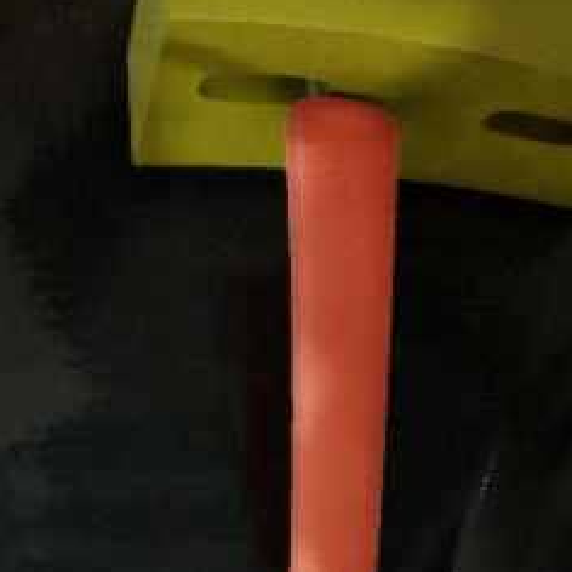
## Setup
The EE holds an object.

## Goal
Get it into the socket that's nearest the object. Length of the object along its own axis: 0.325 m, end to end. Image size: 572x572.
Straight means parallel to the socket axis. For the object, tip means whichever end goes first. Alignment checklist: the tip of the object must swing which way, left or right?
left
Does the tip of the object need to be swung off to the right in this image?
No.
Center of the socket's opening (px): (264, 89)
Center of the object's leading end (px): (342, 103)
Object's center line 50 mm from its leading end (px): (340, 352)
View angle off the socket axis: 62°
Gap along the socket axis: 3.8 mm
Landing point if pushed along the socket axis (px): (340, 86)
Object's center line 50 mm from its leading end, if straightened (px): (361, 353)
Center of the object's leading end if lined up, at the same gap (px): (265, 105)
